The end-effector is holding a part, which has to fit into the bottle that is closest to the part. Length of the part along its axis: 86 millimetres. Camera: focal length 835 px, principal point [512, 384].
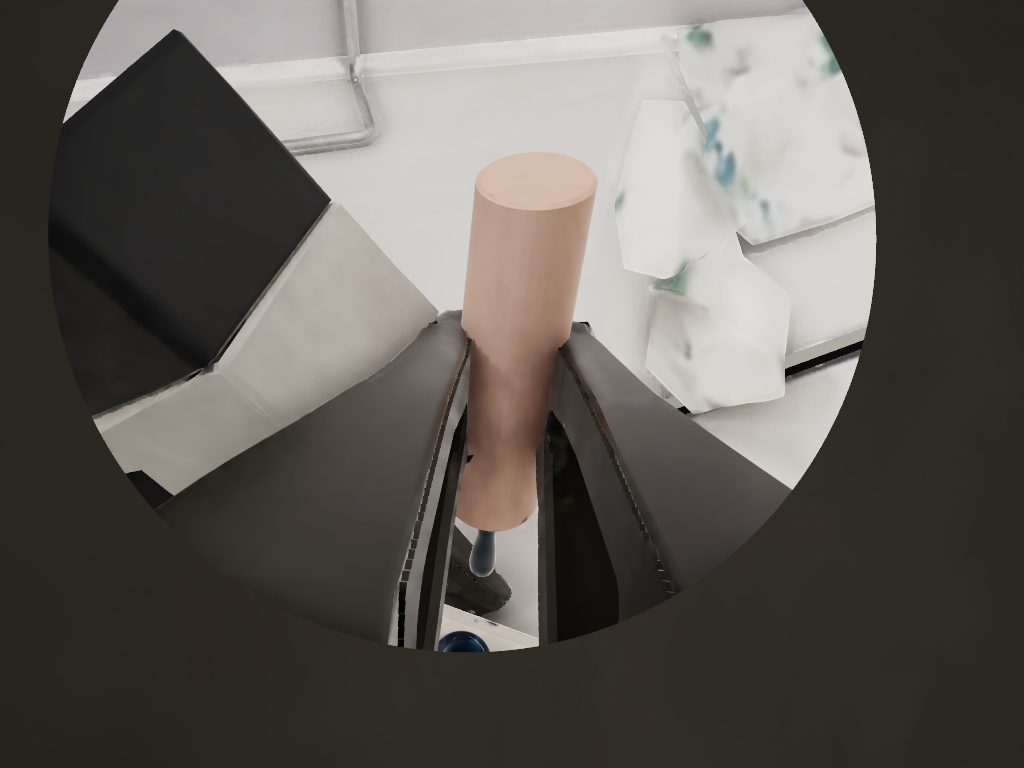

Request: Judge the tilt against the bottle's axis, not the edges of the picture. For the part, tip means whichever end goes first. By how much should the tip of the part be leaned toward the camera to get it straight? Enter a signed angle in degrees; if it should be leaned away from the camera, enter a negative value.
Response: -4°
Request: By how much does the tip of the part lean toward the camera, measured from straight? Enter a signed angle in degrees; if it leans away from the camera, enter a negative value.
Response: 4°
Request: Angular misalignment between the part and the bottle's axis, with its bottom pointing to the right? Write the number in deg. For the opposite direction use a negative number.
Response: 0
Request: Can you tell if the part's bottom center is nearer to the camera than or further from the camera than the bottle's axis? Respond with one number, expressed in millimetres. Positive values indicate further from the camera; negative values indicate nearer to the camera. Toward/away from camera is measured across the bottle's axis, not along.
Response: 12.5
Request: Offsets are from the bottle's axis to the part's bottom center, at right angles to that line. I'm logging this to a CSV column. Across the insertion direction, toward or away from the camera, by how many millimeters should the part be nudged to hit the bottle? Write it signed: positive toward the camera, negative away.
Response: 12.5
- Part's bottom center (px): [481, 569]
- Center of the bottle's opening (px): [461, 658]
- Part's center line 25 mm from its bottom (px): [492, 491]
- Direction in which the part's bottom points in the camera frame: [-0.10, 0.67, 0.74]
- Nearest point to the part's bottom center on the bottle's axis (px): [464, 633]
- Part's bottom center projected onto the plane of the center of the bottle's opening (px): [477, 596]
